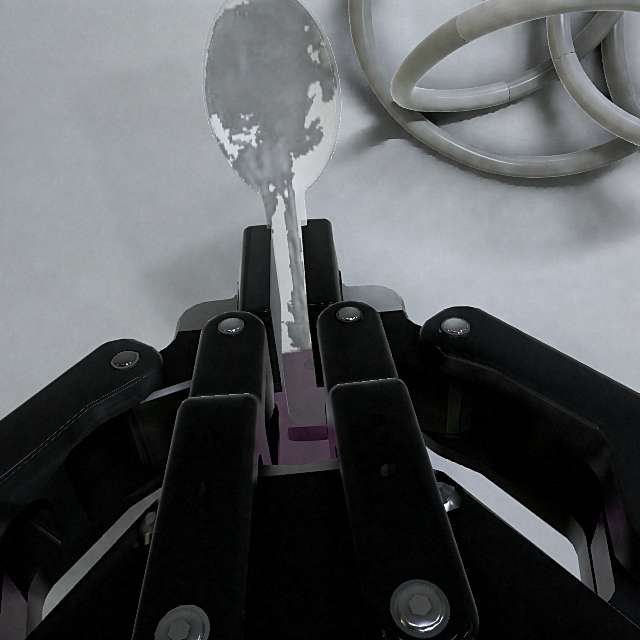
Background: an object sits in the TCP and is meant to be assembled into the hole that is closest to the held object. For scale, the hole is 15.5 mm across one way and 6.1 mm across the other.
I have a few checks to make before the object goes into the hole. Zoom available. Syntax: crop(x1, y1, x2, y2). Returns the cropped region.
crop(190, 310, 380, 500)
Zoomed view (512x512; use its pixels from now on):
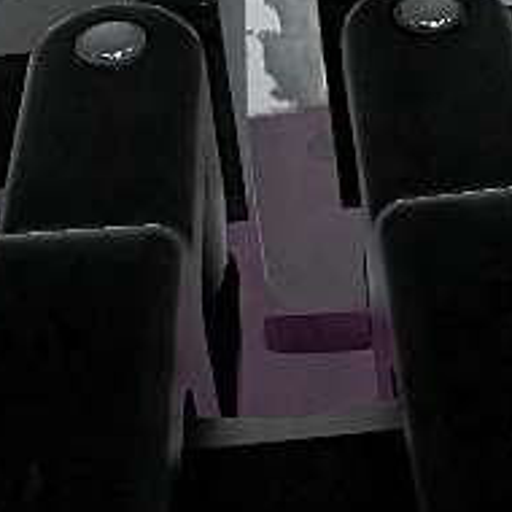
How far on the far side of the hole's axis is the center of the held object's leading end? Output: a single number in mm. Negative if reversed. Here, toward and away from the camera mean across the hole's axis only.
-2.2
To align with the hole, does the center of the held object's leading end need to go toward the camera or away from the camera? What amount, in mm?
Away, 2.2 mm
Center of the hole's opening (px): x=329, y=332
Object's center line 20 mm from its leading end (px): x=310, y=175
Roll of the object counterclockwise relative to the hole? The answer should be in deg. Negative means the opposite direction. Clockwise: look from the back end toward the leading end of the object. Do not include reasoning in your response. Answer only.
0
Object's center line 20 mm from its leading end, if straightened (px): x=310, y=173
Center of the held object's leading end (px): x=325, y=305
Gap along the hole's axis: 6.8 mm
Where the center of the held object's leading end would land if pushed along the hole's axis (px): x=330, y=346
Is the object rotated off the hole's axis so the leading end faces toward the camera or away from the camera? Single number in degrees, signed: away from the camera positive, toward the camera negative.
+1
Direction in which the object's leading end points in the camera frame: [0.07, 0.78, 0.62]
